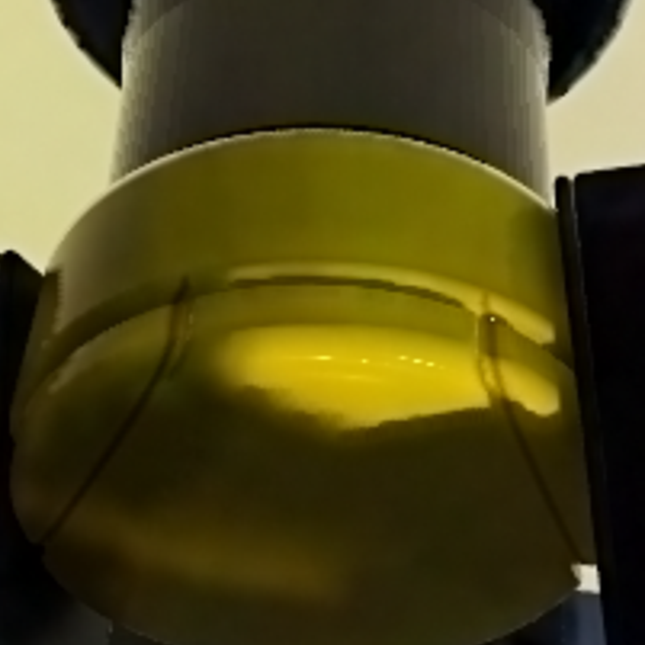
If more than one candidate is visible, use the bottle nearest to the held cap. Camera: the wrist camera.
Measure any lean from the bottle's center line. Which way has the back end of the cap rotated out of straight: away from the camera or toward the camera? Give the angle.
Toward the camera, 7°
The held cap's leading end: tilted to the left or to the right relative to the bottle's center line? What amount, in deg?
Left, 1°
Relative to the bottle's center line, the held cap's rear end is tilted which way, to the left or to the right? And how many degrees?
Right, 1°
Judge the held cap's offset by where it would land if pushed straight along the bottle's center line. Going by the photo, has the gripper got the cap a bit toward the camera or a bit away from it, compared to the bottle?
A bit away from the camera, 2.1 mm.
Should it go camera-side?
Yes.
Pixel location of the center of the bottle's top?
x=327, y=260
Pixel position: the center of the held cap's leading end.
x=322, y=321
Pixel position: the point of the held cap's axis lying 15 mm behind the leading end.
x=315, y=513
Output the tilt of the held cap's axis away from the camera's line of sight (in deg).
53°
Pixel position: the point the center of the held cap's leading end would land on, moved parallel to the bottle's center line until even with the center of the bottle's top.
x=325, y=275
